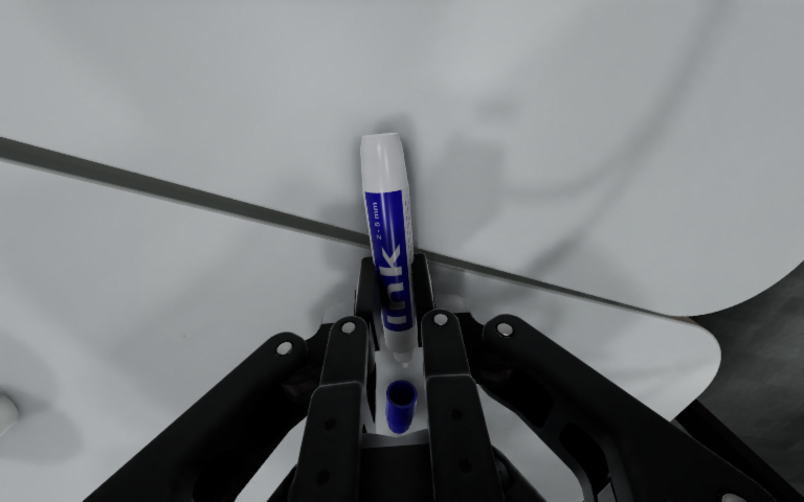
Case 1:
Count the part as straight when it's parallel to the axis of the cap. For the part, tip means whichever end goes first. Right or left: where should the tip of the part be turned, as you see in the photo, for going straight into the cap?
left

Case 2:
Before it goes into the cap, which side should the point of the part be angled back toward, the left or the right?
It should be angled back toward the left.

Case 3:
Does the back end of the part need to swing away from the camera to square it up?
Yes

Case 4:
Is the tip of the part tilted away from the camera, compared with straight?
Yes

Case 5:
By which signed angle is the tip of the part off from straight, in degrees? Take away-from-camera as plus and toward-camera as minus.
+3°
